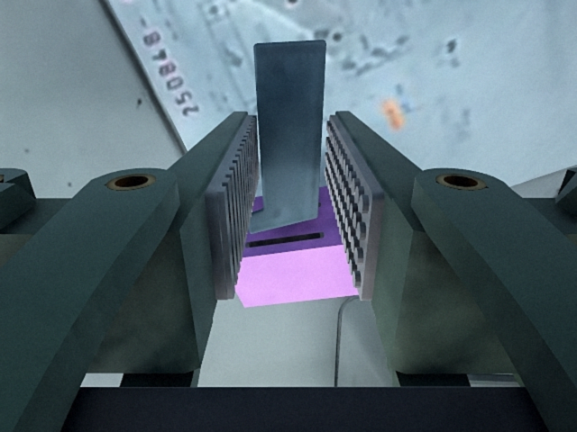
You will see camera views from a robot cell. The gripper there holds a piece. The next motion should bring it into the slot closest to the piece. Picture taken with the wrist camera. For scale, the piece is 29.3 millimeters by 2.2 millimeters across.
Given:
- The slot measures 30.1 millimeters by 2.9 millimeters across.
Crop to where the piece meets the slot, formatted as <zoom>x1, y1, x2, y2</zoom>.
<zoom>130, 0, 430, 300</zoom>
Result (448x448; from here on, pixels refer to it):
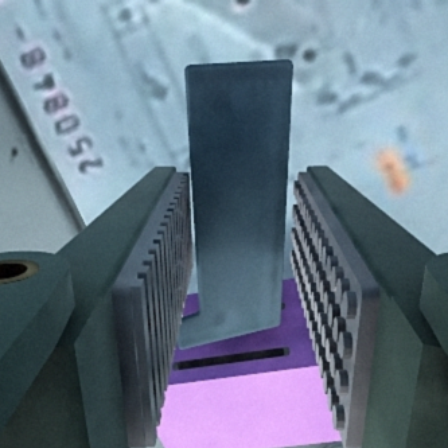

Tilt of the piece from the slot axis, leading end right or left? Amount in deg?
left, 16°

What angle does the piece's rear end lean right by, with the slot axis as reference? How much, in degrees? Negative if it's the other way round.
16

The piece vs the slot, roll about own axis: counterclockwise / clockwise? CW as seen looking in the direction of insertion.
counterclockwise

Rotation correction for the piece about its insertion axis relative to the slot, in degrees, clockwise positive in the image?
+25

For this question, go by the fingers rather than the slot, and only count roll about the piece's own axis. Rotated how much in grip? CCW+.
+24°

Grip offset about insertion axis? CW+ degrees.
-24°

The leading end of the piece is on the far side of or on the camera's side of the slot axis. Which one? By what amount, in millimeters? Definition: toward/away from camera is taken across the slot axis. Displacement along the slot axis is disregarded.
camera's side, 2.3 mm

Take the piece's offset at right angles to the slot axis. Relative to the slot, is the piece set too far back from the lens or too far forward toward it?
Too far forward toward the lens, 2.3 mm.

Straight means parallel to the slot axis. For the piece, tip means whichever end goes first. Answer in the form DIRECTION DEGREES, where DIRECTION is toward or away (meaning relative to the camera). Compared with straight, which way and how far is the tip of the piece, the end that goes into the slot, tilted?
toward 10

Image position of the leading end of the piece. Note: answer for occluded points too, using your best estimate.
(230, 337)

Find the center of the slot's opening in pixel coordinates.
(230, 358)

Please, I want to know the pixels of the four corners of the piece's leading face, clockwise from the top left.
(177, 346), (276, 324), (280, 328), (180, 351)

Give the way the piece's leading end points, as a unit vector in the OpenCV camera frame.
[-0.03, 0.84, 0.55]

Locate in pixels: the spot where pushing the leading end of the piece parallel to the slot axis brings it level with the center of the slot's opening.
(238, 362)
